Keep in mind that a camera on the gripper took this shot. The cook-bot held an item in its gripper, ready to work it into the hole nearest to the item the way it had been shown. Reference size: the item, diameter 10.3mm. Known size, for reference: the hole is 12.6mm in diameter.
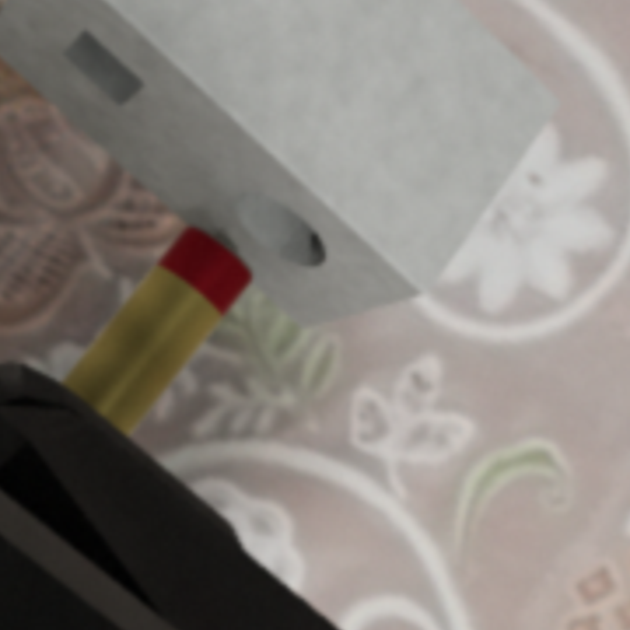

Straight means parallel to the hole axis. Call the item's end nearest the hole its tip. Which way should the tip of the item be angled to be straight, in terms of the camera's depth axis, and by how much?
Away from the camera, 12°
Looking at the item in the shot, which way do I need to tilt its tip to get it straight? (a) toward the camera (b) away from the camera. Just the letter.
b
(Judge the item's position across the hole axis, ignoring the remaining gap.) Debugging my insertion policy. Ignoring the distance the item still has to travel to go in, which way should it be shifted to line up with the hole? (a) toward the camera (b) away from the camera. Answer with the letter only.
a
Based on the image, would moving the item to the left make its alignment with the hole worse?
Yes
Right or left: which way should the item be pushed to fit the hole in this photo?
It should be pushed to the right.
